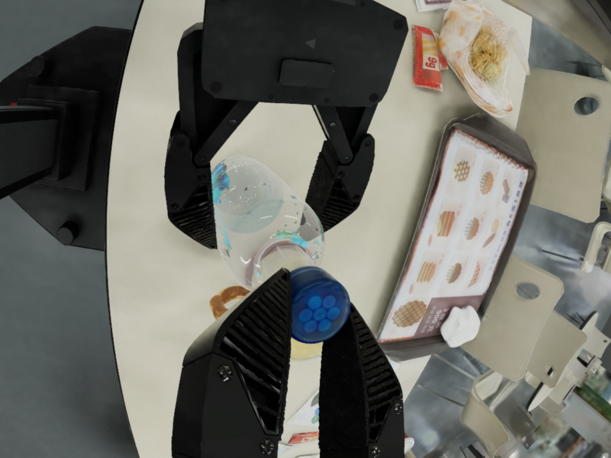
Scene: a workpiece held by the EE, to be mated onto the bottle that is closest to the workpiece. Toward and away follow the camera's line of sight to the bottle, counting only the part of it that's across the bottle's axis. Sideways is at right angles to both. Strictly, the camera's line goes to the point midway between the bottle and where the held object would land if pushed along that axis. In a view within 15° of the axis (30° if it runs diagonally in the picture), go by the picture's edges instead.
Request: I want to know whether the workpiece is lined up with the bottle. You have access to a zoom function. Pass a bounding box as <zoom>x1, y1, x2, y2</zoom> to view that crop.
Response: <zoom>240, 220, 370, 350</zoom>
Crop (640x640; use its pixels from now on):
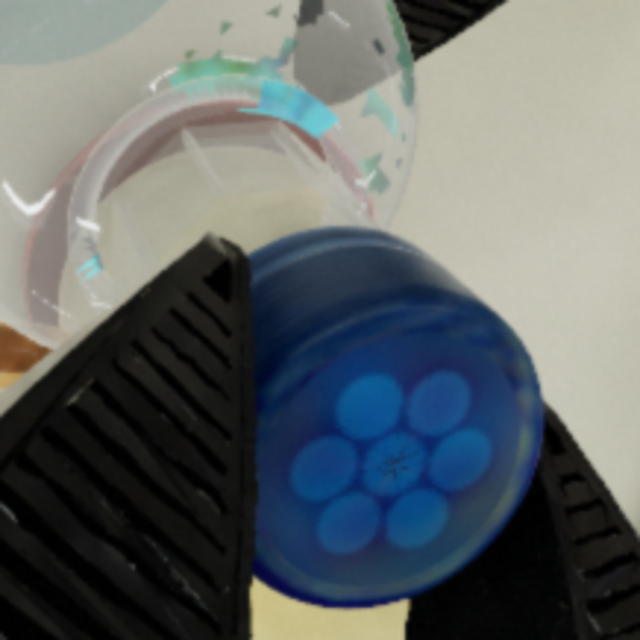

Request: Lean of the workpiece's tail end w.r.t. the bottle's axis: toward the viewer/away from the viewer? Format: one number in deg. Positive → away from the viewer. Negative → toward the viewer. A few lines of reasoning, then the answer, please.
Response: Leading end at (318, 383)
10 mm back along its center line: (362, 430)
If it were straight, that would be at (355, 444)
The difference has a component of 7.4 px toward the viewer
At about 8.65 px/mm, that's 7.4 / 8.65 = 0.9 mm
Its tail end leans asin(0.9 / 10) = 5° that way, so its leading end points away from the viewer
=> -5

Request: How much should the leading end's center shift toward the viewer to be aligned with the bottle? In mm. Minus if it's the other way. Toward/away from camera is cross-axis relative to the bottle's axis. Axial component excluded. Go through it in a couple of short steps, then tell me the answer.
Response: Leading end at (318, 383), bottle at (263, 291)
Gap along the axis ≈ 9.5 mm
Pushed straight on, it lands at (286, 330)
Its miss has a component of 45.6 px away from the viewer
Scale that way ≈ 8.46 px/mm
Offset = 45.6 / 8.46 = 5.4 mm
=> 5.4

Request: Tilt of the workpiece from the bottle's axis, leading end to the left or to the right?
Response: Left
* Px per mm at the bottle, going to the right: 10.5
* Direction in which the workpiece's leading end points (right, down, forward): [-0.38, -0.22, 0.90]
